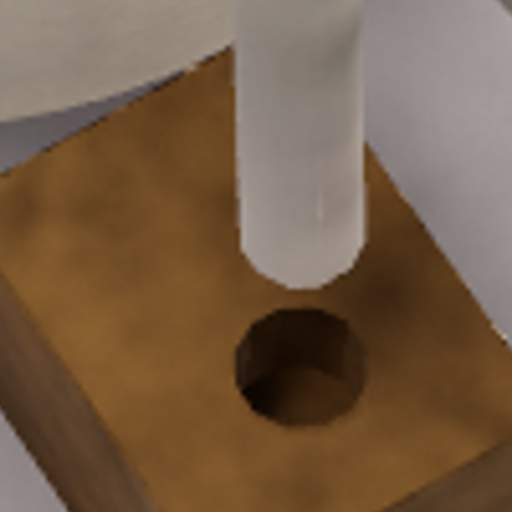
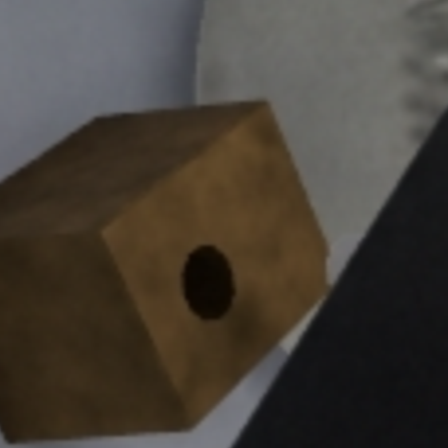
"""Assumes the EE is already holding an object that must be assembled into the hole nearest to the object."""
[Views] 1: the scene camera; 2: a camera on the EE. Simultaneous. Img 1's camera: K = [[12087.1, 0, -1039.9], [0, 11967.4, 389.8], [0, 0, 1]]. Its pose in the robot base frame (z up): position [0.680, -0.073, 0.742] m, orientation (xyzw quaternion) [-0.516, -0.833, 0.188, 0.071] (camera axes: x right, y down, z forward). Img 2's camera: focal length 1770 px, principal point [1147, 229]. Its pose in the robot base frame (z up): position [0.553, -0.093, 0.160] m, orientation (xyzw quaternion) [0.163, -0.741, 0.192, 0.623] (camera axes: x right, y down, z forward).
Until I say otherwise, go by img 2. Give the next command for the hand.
Swing the object's tail end 3° nearer to the camera, pivoting on its leading end. Shift the object 3 mm nearer to the camera. Then push it straight in.
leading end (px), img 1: [302, 241]
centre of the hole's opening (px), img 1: [300, 367]
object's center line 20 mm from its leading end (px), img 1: [299, 99]
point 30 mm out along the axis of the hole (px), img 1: [313, 179]
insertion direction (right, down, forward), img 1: [0.08, 0.39, 0.92]
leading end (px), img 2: [341, 271]
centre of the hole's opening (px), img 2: [208, 283]
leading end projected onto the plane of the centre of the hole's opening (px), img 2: [225, 281]
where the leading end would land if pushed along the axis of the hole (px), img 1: [296, 328]
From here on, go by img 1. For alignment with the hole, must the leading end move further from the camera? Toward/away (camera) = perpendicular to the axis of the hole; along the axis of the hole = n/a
no
